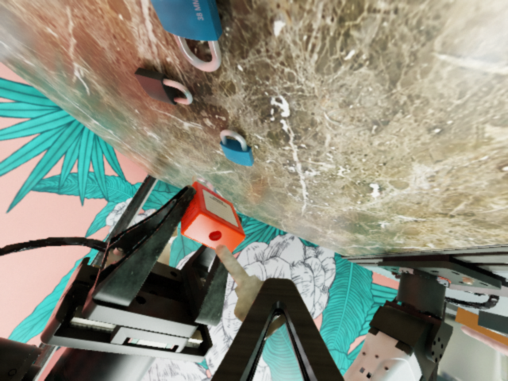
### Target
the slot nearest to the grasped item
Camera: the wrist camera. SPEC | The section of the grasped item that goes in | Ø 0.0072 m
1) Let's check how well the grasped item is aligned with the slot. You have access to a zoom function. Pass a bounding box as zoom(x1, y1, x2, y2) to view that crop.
zoom(180, 200, 280, 300)
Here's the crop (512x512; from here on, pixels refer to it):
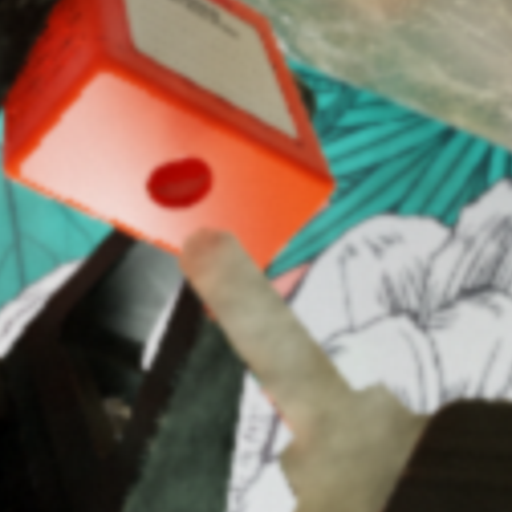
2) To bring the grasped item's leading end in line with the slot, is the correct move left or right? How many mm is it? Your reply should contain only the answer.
0.4 mm left
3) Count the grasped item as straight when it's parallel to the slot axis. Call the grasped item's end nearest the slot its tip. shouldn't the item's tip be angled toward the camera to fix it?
no
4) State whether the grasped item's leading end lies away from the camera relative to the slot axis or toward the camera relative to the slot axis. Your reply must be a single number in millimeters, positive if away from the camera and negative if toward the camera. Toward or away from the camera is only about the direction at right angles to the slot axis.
0.1
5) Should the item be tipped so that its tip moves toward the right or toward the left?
Its tip should move toward the right.
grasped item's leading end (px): (195, 237)
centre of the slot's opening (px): (180, 183)
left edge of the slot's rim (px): (146, 191)
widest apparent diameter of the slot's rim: 68 px
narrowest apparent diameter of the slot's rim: 52 px
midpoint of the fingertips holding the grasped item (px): (505, 432)
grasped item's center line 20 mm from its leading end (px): (281, 355)
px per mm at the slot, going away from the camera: 6.2
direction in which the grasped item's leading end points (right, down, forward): [-0.57, -0.44, 0.69]
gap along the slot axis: 10.3 mm
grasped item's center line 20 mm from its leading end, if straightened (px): (223, 367)
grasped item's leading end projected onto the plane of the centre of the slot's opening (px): (183, 183)
